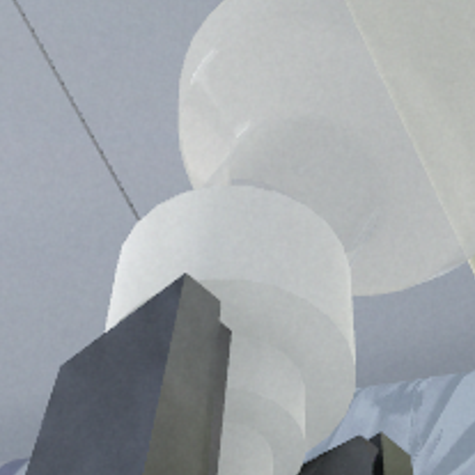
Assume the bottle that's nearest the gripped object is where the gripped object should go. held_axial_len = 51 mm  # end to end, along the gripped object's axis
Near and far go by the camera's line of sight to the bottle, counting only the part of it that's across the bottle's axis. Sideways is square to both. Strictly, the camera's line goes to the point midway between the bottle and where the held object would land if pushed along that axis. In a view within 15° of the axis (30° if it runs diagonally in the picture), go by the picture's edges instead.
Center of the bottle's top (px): [303, 189]
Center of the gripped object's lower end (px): [234, 278]
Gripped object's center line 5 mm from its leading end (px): [230, 309]
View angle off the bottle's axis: 39.4 deg
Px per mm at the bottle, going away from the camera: 6.5
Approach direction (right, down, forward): [0.36, -0.45, 0.82]
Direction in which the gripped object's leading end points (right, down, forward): [0.02, -0.52, 0.86]
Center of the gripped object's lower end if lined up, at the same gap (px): [239, 279]
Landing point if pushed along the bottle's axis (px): [298, 188]
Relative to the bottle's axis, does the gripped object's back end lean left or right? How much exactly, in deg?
Right, 18.6 deg
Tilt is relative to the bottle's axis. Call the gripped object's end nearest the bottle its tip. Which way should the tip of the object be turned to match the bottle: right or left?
Right
